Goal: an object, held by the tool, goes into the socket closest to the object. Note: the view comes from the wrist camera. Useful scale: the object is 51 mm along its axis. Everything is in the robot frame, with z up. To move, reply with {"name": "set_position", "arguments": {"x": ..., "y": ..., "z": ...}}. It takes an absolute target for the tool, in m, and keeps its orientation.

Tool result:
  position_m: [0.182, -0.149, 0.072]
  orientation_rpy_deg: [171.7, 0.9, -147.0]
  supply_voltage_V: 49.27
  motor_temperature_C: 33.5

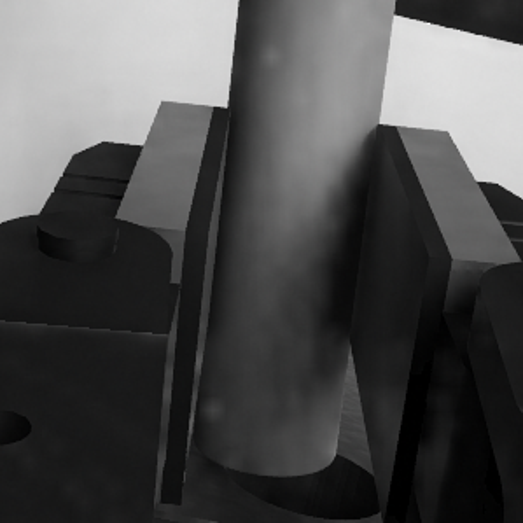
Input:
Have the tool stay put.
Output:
{"name": "set_position", "arguments": {"x": 0.182, "y": -0.149, "z": 0.072}}
